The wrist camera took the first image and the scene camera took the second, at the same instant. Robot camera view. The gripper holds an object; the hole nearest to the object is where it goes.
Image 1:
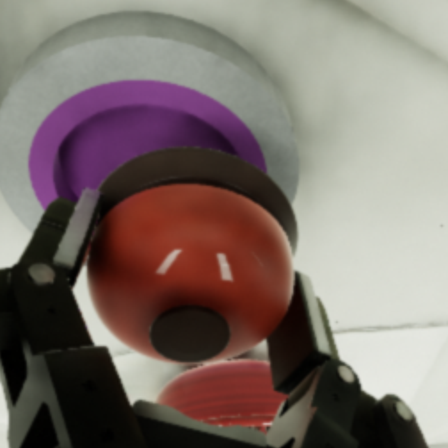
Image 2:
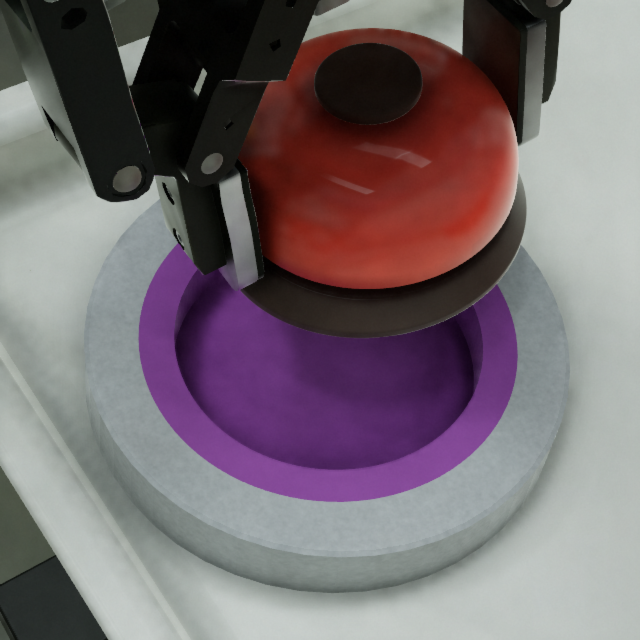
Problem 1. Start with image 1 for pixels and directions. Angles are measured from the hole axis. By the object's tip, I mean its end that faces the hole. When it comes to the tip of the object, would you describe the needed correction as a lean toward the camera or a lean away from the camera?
Toward
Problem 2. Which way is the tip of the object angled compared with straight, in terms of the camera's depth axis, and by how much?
Away from the camera, 6.8°
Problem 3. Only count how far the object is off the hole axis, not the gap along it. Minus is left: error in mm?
16 mm
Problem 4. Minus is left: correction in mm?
-16 mm
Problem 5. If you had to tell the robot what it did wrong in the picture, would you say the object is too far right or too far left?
I'd say it's too far right.
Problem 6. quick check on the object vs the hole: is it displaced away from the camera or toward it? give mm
toward the camera, 4 mm
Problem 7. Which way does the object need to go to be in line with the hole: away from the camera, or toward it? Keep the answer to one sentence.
It needs to go away from the camera.
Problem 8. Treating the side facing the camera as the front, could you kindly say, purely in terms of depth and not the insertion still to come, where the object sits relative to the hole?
In front of it
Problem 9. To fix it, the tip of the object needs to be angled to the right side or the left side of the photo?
It needs to be angled to the left side.
